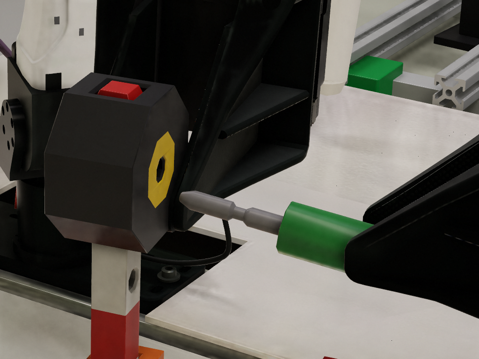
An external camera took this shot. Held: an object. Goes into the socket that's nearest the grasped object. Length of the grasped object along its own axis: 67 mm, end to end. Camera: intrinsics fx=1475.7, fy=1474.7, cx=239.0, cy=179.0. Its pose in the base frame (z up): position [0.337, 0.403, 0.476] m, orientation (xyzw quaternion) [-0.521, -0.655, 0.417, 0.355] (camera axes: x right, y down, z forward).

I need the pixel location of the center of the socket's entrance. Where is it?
(161, 169)
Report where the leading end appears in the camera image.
(180, 196)
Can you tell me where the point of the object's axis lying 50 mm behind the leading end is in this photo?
(338, 242)
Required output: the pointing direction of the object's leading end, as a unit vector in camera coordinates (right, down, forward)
[-0.94, -0.27, 0.21]
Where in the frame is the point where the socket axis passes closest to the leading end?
(185, 173)
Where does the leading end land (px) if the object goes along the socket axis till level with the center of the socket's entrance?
(156, 192)
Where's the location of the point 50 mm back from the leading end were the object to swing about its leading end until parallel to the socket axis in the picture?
(340, 225)
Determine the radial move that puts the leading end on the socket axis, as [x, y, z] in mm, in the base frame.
[-3.5, 0.5, 6.1]
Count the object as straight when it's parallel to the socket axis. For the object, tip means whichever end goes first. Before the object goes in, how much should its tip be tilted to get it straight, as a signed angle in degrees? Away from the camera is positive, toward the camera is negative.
+3°
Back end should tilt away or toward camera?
toward
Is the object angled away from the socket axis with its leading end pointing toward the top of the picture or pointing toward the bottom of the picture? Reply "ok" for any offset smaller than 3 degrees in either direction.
up
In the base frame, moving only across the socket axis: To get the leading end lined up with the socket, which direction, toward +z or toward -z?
+z
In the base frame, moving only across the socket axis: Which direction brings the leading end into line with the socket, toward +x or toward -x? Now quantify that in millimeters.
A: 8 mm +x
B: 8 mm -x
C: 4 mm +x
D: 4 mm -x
D
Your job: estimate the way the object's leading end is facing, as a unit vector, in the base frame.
[-0.10, -0.99, 0.14]
